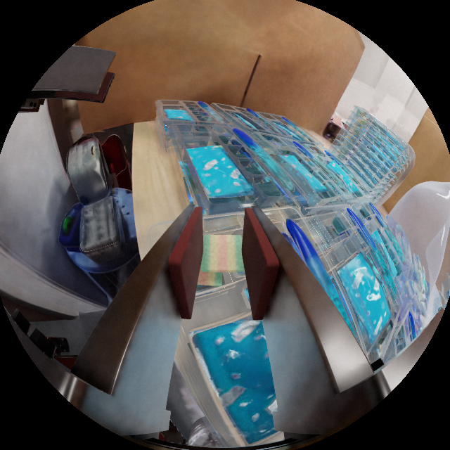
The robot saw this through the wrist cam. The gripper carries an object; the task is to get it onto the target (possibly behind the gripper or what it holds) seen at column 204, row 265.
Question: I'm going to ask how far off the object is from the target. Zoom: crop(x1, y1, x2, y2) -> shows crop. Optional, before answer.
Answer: crop(150, 190, 280, 320)
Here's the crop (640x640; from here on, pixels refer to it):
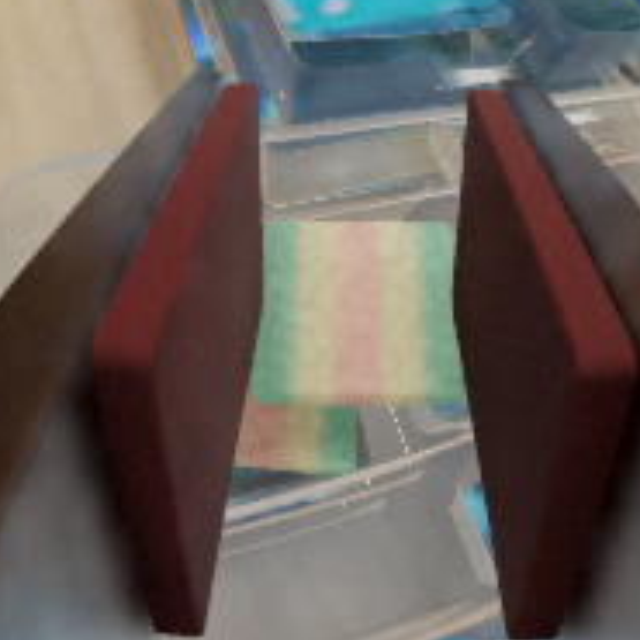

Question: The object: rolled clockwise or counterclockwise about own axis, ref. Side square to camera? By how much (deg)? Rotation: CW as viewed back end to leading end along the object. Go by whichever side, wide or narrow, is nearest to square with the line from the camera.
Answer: 3 degrees counterclockwise

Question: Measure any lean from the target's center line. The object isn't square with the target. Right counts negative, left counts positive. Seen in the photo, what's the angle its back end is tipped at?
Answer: 13°

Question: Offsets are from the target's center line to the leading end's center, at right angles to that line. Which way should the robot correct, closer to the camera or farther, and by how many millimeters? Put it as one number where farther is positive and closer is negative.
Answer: -5.2 mm

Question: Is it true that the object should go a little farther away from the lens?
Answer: No

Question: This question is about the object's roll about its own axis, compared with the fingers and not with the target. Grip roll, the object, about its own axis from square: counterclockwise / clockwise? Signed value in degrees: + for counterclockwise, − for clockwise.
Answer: +1
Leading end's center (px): (357, 315)
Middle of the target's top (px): (269, 370)
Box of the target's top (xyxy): [163, 273, 362, 472]
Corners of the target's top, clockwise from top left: (188, 273), (362, 297), (358, 472), (163, 451)
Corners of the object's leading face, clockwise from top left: (264, 234), (448, 235), (465, 406), (251, 406)
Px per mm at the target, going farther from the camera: 8.2
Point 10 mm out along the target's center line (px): (281, 334)
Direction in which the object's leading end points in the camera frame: [-0.04, 0.69, 0.73]
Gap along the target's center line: 10.6 mm
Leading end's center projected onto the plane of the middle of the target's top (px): (336, 355)
